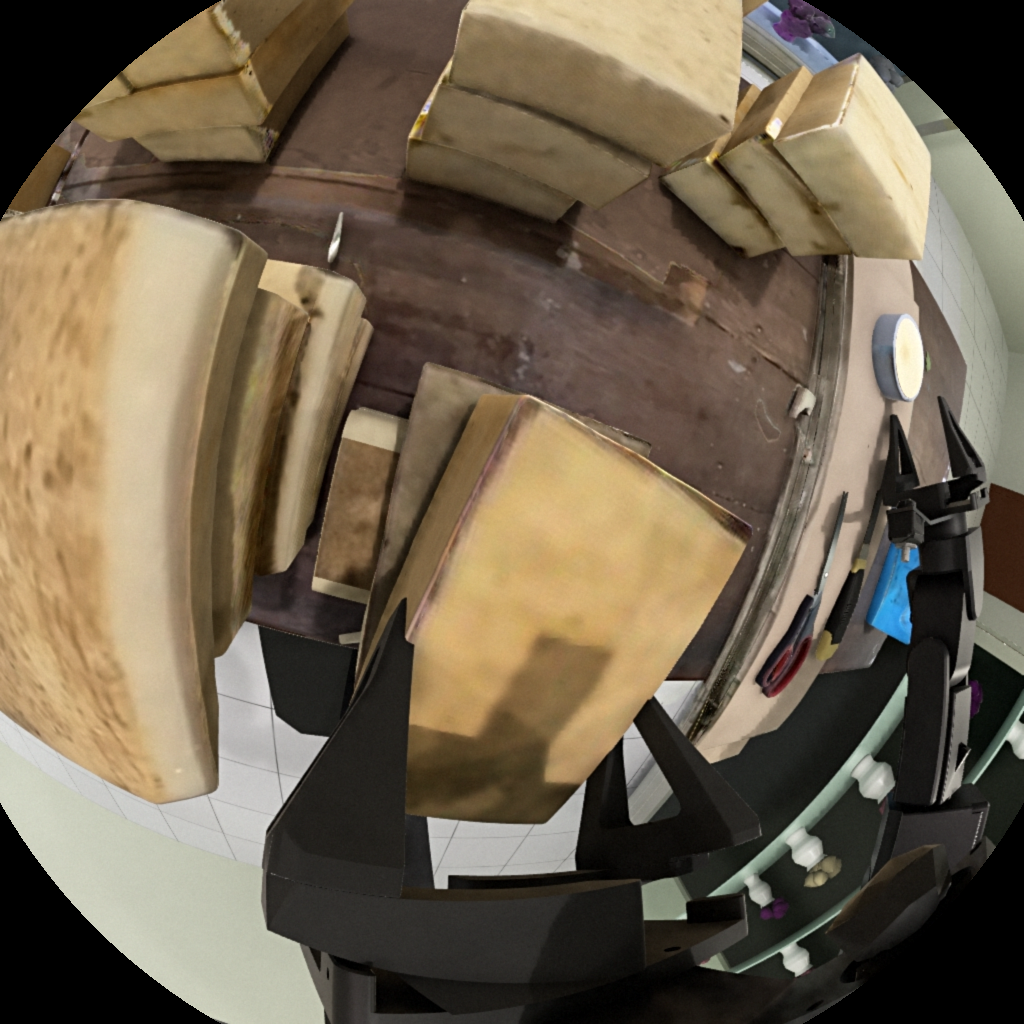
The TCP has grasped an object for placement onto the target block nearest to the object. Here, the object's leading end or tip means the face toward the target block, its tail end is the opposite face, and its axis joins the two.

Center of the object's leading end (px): x=503, y=609
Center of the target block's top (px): x=488, y=580
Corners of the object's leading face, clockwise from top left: x=483, y=388, x=669, y=491, x=516, y=745, x=344, y=708
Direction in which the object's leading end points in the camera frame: [-0.25, -0.28, 0.93]
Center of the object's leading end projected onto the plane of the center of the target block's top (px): x=497, y=594
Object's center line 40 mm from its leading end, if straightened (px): x=528, y=676
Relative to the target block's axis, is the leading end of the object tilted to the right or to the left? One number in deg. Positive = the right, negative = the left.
-2
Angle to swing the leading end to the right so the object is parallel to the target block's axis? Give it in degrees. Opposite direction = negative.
2
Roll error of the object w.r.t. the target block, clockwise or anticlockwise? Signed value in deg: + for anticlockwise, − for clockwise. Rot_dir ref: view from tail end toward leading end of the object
-8
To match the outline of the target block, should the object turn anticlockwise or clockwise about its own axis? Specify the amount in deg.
Anticlockwise, 8 degrees
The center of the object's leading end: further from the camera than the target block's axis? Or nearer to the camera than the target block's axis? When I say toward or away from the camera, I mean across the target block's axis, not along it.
Further
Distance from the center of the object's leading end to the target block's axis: 7.4 mm
